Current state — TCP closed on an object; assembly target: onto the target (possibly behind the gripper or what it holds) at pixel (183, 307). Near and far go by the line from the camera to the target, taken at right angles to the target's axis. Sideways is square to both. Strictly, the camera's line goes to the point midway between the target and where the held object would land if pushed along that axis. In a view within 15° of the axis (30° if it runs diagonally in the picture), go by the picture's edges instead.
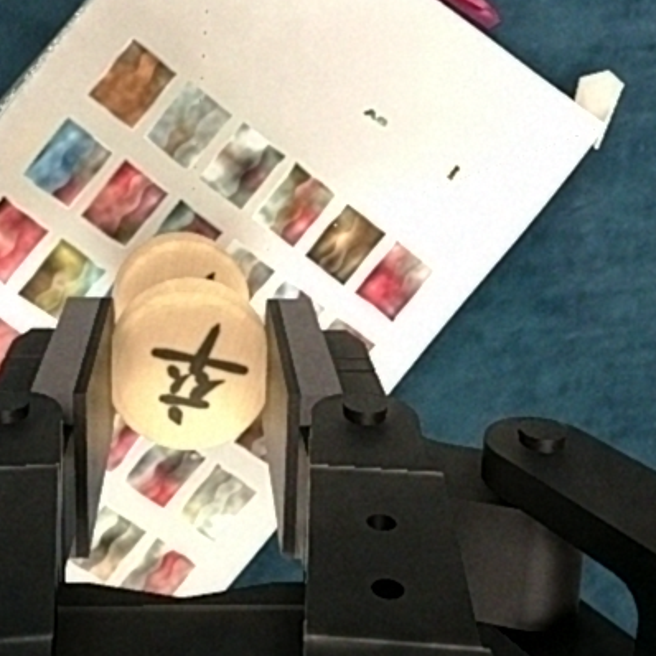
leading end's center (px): [189, 352]
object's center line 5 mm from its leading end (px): [189, 362]
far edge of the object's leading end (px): [220, 421]
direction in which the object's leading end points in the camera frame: [-0.03, -0.18, 0.98]
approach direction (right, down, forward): [-0.17, -0.16, 0.97]
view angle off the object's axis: 18.5 deg
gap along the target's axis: 26.8 mm
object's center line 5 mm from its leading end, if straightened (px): [193, 362]
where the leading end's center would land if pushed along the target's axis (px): [170, 308]

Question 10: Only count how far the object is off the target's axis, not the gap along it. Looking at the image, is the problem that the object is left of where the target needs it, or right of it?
It's left of it.

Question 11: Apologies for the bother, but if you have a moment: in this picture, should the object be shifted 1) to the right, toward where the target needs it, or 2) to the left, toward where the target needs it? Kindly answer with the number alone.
1

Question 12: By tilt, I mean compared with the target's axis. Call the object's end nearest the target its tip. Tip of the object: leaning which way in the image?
Right

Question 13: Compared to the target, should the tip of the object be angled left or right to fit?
Left.
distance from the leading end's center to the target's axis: 2.4 mm
